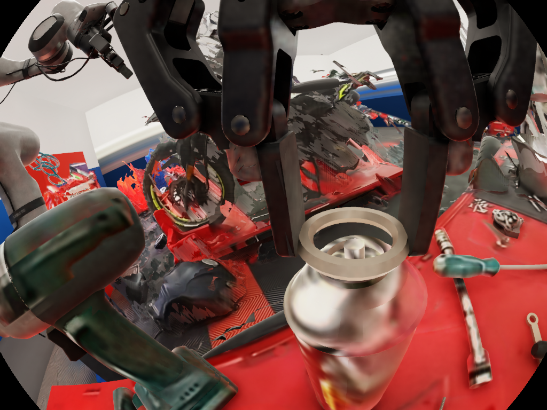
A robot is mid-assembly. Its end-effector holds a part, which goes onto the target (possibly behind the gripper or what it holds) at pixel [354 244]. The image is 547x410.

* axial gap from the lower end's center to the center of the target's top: 2.7 mm
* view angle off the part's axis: 56 deg
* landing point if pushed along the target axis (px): [353, 249]

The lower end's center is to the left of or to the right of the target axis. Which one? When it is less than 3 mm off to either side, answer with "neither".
neither
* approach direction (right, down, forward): [0.24, 0.90, 0.36]

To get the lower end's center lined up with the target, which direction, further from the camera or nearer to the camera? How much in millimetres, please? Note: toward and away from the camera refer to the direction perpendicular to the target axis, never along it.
further, 3.3 mm

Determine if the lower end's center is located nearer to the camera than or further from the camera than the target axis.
nearer
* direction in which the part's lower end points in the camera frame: [0.14, 0.91, 0.39]

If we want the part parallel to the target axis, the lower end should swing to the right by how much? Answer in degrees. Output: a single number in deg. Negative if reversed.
6

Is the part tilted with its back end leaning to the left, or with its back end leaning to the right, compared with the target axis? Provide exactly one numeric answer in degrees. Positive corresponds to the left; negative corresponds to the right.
-6
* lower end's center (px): [352, 243]
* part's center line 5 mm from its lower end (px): [353, 231]
